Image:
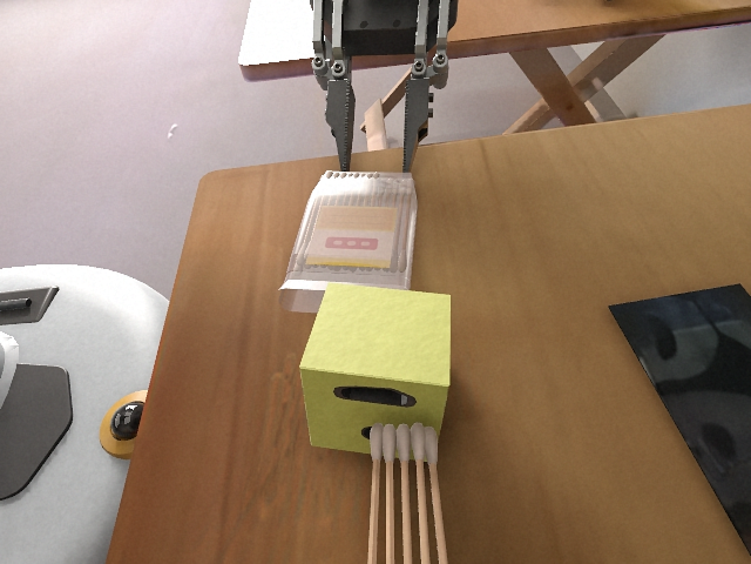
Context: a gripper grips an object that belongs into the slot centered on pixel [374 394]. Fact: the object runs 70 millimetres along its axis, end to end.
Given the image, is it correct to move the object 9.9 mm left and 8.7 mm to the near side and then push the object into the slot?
No. Swing the object's rear end 5 degrees left and 10 degrees to the far side, pivoting on its leading end. Then make that move, and guide it straight in.
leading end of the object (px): [403, 424]
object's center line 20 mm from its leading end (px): [404, 481]
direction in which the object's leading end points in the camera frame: [0.03, -0.50, 0.86]
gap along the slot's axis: 3.0 mm
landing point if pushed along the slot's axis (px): [403, 415]
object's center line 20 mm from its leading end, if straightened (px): [396, 487]
